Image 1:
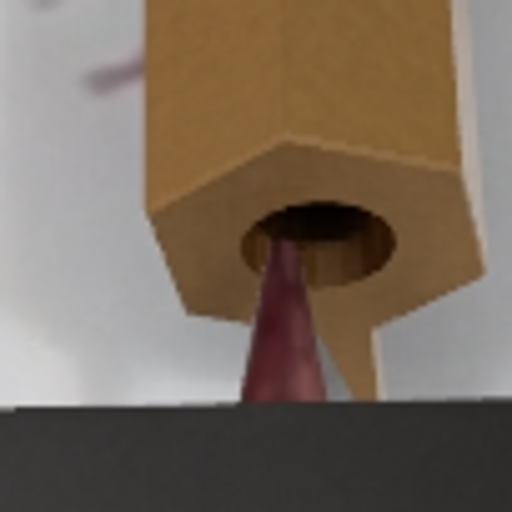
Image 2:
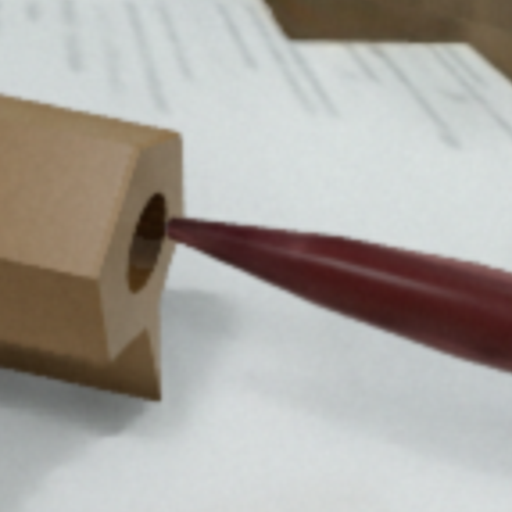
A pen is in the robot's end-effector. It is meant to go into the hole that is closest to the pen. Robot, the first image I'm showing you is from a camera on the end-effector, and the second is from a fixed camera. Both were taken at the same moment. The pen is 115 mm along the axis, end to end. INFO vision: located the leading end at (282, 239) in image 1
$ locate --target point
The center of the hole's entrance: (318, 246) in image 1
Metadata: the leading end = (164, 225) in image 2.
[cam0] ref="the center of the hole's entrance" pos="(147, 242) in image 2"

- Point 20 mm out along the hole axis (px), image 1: (327, 504)
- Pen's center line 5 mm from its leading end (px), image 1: (282, 305)
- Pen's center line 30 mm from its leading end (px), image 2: (470, 310)
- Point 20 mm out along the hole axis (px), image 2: (343, 284)
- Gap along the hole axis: 2 mm
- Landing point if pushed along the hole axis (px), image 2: (138, 219)
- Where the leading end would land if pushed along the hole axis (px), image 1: (281, 209)
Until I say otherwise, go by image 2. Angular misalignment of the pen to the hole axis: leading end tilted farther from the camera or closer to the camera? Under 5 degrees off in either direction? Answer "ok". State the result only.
ok
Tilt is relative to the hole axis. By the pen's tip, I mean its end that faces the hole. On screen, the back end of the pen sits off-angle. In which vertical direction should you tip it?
Up
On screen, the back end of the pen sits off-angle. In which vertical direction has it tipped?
Down
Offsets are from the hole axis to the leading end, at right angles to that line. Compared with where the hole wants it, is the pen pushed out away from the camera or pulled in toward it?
Pulled in
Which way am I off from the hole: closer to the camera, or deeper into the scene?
Closer to the camera.
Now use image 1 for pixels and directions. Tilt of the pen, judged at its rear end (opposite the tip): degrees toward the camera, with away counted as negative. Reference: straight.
-4°
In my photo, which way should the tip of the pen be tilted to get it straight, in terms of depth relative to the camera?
Away from the camera
